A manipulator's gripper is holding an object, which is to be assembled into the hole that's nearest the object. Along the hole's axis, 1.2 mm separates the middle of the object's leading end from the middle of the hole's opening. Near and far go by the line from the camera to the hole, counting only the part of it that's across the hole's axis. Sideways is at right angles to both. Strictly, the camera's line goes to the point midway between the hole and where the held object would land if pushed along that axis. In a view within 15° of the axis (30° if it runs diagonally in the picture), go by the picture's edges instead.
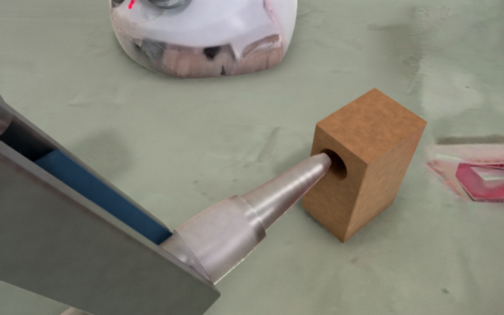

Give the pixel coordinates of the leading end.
(326, 158)
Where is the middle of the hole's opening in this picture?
(332, 164)
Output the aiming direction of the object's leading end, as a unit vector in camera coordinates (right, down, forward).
[0.78, -0.53, 0.33]
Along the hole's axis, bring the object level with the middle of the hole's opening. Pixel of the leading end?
(328, 157)
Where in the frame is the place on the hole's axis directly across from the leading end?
(330, 166)
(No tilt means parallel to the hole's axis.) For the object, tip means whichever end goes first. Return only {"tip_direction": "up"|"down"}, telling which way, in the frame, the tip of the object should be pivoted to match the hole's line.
{"tip_direction": "down"}
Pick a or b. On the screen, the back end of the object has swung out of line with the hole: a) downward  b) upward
a
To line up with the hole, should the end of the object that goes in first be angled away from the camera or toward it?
away
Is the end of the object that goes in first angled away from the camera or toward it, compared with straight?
toward
